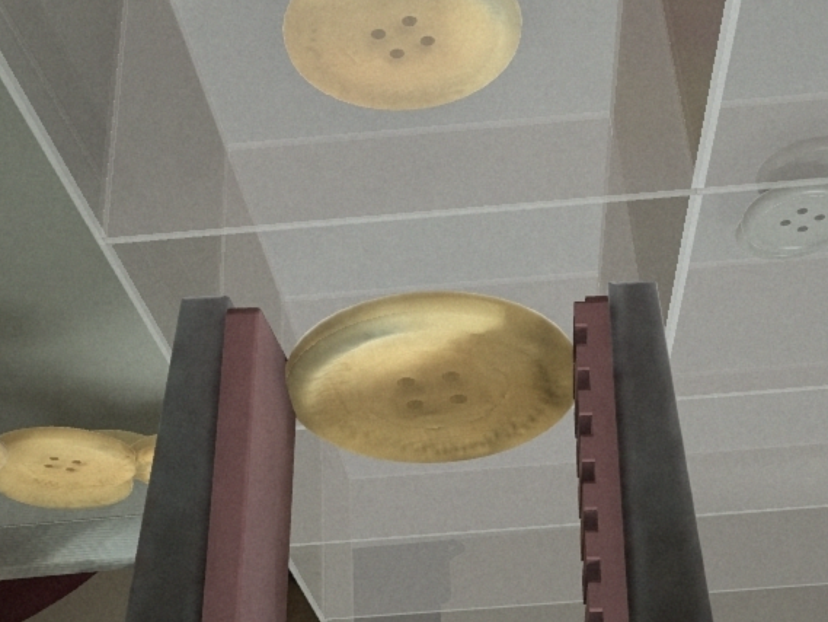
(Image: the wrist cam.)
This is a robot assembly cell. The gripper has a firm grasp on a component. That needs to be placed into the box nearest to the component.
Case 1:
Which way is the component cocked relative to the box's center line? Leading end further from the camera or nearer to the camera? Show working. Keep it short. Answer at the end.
If it were straight, the component would be seen about 65° from end-on
It's seen about 58° from end-on
Its tail end leans 65 - 58 = 7° nearer to the camera, so its leading end points further from the camera
=> further
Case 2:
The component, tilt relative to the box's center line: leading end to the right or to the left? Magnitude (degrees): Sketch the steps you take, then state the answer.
Leading end at (432, 369)
10 mm back along its center line: (435, 457)
If it were straight, that would be at (437, 462)
The difference has a component of 1.9 px to the left
At about 10.28 px/mm, that's 1.9 / 10.28 = 0.2 mm
Its tail end leans asin(0.2 / 10) = 1° that way, so its leading end points to the right
=> 1° right
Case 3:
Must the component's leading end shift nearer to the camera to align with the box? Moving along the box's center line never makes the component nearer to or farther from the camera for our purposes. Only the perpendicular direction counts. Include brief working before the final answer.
Leading end at (432, 369), box at (418, 331)
Gap along the axis ≈ 8.2 mm
Pushed straight in, it lands at (428, 298)
Its miss has a component of 32.9 px nearer to the camera
Scale that way ≈ 4.33 px/mm
Offset = 32.9 / 4.33 = 7.6 mm
=> no
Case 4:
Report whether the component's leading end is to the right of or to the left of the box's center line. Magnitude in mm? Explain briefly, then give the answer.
Leading end at (432, 369), box at (418, 331)
Gap along the axis ≈ 8.2 mm
Pushed straight in, it lands at (428, 298)
Its miss has a component of 11.2 px to the right
Scale that way ≈ 9.31 px/mm
Offset = 11.2 / 9.31 = 1.2 mm
=> 1.2 mm right
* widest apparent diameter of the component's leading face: 292 px
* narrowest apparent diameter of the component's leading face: 154 px
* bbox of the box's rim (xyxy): [109, 194, 691, 432]
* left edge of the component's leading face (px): (286, 375)
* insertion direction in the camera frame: [-0.05, -0.86, 0.51]
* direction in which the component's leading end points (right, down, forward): [-0.03, -0.80, 0.60]
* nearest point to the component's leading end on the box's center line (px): (422, 400)
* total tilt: 7°
